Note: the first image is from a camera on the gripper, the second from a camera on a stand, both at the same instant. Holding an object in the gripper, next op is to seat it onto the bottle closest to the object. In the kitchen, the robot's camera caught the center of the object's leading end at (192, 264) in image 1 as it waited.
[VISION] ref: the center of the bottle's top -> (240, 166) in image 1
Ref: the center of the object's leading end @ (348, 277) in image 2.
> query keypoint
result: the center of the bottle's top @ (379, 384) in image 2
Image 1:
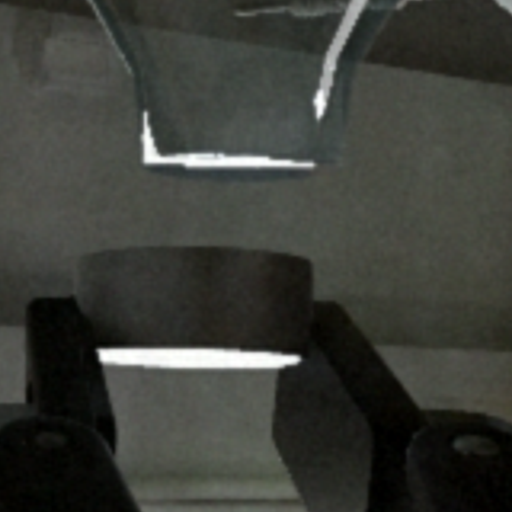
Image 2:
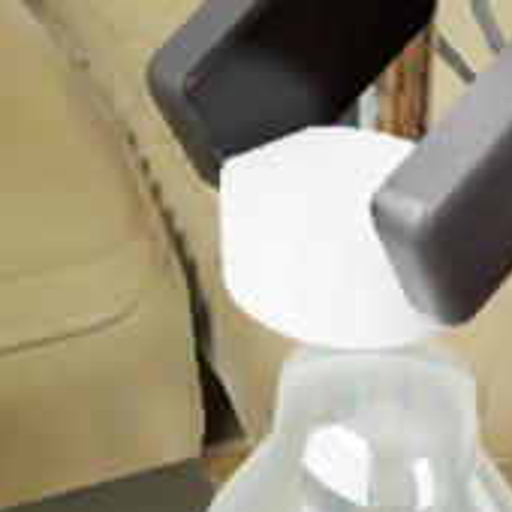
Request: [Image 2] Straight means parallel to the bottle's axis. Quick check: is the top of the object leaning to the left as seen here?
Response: No.
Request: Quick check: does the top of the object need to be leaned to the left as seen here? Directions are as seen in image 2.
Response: Yes.
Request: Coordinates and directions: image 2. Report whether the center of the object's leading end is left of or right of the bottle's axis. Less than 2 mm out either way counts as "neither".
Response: left
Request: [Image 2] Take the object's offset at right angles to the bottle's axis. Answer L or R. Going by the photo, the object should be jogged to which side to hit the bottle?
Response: R
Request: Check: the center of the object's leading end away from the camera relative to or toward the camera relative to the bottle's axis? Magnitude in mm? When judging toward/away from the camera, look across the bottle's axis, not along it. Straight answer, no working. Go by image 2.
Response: away, 4.6 mm
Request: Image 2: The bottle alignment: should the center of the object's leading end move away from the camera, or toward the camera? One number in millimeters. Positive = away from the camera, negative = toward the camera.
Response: -4.6
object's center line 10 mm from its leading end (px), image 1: (191, 343)
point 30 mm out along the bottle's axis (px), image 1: (238, 401)
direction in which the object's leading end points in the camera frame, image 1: [0.04, -0.98, 0.18]
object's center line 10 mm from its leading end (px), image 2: (352, 204)
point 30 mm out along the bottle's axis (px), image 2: (388, 177)
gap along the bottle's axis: 13.0 mm
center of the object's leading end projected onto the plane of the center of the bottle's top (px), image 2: (346, 360)
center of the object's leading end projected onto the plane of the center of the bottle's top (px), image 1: (193, 163)
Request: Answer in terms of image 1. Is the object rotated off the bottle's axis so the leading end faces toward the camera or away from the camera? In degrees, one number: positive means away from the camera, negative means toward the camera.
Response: 3
